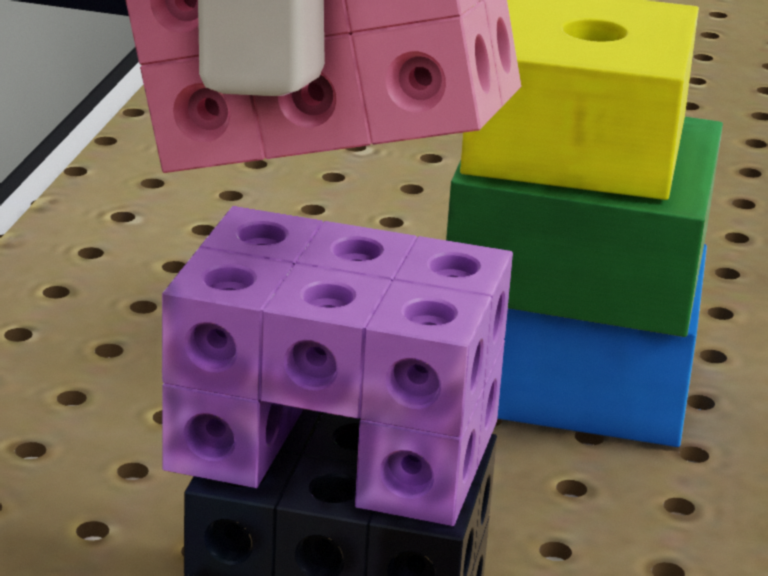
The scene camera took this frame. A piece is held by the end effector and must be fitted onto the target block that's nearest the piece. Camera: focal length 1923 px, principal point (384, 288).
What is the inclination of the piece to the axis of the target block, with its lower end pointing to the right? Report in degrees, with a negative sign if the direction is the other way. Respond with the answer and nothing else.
13
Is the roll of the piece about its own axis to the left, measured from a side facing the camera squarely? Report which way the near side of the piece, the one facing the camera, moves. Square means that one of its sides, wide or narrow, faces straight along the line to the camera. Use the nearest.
yes
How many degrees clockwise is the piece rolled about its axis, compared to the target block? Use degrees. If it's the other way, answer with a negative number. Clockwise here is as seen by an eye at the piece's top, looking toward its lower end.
-1
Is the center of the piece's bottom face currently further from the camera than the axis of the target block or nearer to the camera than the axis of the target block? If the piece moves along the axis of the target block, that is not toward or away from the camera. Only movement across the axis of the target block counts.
further
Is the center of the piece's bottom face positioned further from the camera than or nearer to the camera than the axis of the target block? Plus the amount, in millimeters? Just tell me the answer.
further, 2 mm
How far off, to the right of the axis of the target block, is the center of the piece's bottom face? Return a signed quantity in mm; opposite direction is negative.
-1
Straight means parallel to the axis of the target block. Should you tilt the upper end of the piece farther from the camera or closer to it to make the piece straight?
closer
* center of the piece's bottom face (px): (347, 129)
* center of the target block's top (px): (342, 270)
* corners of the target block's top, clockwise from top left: (230, 203), (515, 250), (470, 346), (159, 292)
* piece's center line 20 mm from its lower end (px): (327, 24)
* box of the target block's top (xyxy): [159, 203, 515, 346]
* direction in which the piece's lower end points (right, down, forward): [0.18, 0.95, 0.24]
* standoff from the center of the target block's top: 29 mm
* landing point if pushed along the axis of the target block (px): (340, 266)
